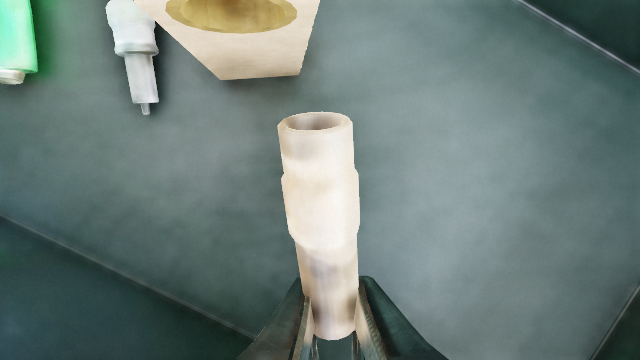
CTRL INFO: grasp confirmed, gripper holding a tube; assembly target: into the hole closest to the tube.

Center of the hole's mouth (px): [235, 14]
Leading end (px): [314, 118]
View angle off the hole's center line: 72°
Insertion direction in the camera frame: [-0.08, -0.99, -0.13]
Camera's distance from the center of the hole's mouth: 7.5 cm
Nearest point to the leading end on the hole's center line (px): [247, 124]
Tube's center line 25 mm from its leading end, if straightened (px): [324, 242]
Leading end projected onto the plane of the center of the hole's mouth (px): [305, 8]
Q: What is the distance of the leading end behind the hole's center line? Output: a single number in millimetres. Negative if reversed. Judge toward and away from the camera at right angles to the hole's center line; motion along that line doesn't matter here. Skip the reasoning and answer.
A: -2
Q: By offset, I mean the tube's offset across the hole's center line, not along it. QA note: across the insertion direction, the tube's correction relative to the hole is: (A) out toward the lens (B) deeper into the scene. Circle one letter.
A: B
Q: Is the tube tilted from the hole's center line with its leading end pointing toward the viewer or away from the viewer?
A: Toward
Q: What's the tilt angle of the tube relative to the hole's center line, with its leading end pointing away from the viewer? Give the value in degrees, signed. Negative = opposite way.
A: -19
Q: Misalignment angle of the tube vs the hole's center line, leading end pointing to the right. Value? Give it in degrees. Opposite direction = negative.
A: -2
